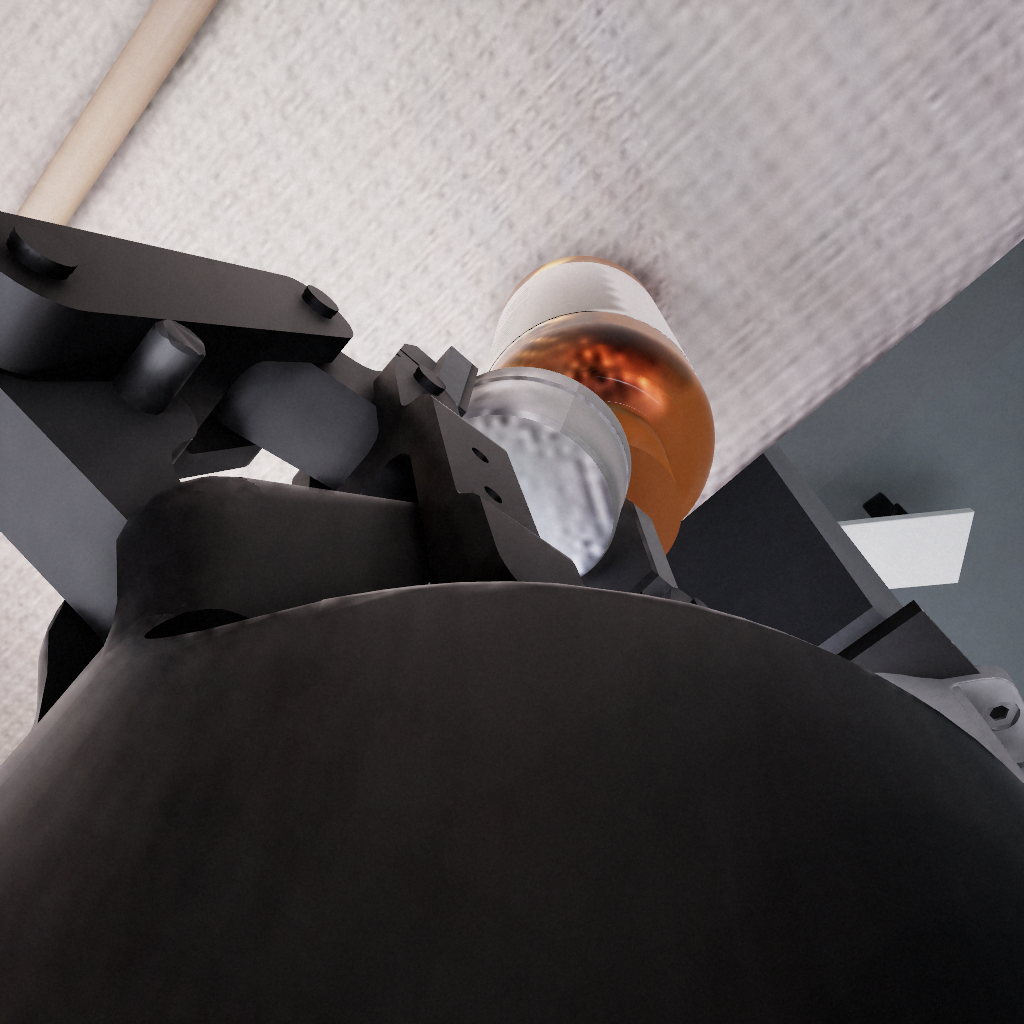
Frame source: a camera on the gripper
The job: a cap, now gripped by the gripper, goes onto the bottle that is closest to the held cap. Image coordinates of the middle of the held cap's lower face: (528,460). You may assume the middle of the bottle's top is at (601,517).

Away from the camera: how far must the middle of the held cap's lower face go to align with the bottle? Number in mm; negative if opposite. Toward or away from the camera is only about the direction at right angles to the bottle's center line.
17
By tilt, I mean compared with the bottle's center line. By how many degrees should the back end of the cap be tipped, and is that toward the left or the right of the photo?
11.6°, toward the right.
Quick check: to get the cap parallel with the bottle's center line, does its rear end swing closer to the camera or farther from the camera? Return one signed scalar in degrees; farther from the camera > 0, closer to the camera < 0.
-7.3
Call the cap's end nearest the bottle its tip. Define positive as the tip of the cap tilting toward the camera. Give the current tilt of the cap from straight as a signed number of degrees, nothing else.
7.3
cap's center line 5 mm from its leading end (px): (524,473)
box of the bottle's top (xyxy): [521, 441, 681, 586]
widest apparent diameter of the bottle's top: 161 px
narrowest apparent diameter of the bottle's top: 144 px
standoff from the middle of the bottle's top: 5 mm
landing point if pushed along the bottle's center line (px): (528,451)
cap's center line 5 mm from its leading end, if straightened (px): (529,470)
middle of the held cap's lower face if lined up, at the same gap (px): (603,527)
